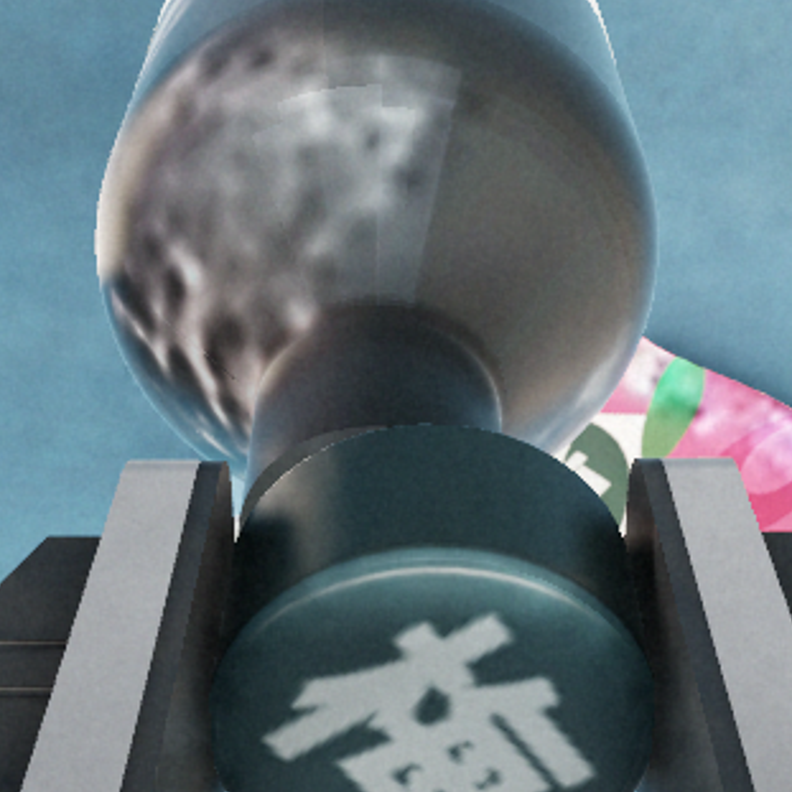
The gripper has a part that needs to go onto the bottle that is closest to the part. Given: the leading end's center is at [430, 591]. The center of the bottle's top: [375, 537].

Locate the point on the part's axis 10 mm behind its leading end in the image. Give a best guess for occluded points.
[432, 687]

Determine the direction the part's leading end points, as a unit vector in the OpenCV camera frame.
[-0.02, -0.44, 0.90]

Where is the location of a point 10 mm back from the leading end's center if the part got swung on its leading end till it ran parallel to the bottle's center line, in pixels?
[433, 692]

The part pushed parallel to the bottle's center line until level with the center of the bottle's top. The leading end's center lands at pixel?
[426, 441]

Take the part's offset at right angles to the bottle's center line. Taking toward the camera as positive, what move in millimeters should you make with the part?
-10.4 mm

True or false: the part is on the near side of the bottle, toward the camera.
True

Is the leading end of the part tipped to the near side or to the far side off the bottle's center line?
Far side

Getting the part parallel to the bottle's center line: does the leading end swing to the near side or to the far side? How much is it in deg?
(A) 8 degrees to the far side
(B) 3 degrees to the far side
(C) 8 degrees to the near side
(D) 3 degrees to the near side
D

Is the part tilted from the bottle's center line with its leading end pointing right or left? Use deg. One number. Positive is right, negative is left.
0

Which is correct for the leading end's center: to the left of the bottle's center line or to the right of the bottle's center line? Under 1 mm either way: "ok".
Right
